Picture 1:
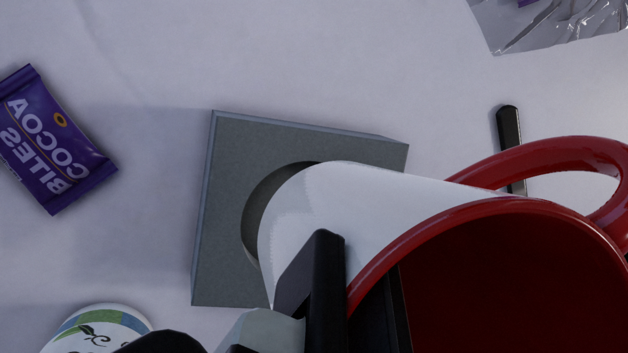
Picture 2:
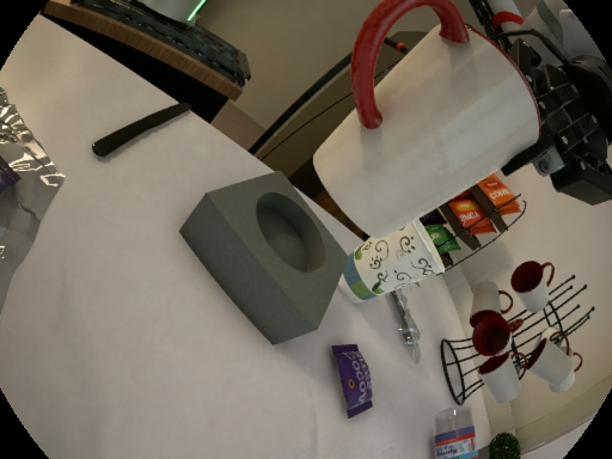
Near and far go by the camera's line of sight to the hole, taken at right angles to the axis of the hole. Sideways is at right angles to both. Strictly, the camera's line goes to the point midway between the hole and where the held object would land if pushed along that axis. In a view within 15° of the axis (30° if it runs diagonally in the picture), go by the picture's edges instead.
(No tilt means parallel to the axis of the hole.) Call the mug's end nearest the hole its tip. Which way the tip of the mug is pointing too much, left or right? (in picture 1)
It points too much to the left.
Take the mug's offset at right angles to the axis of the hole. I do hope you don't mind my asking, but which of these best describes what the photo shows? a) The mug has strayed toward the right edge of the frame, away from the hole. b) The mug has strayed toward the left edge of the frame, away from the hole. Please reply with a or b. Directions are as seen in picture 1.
b
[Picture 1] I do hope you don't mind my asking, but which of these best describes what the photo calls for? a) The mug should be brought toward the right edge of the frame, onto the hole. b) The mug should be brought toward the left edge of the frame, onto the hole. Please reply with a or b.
a
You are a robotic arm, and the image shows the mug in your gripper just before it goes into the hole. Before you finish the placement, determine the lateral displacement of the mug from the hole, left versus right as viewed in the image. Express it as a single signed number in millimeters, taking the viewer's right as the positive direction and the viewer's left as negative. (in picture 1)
-1 mm
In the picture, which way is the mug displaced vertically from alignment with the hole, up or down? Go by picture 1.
Up
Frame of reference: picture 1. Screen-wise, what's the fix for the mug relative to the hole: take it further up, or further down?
Take it further down on the screen.
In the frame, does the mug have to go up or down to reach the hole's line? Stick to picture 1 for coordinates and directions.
It has to go down in the frame.
